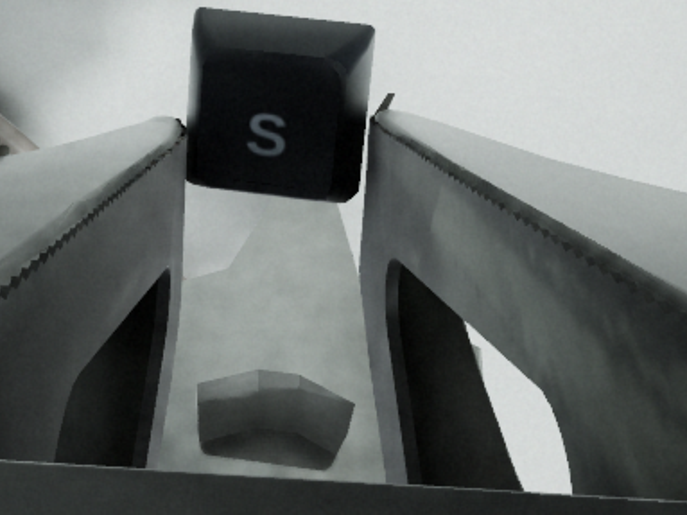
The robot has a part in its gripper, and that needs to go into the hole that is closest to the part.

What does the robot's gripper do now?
Tilt the part's rear end 4° to the left and 15° toward the viewer, pivoting on its leading end. Move the part 0.8 mm to the right and 1.9 mm away from the viewer. Then slide it straight in.
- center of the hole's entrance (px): [271, 415]
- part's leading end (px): [267, 196]
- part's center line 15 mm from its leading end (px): [278, 52]
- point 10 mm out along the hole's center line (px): [272, 355]
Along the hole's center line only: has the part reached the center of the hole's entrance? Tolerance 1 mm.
no
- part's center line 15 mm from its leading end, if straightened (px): [268, 69]
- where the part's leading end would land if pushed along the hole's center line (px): [265, 429]
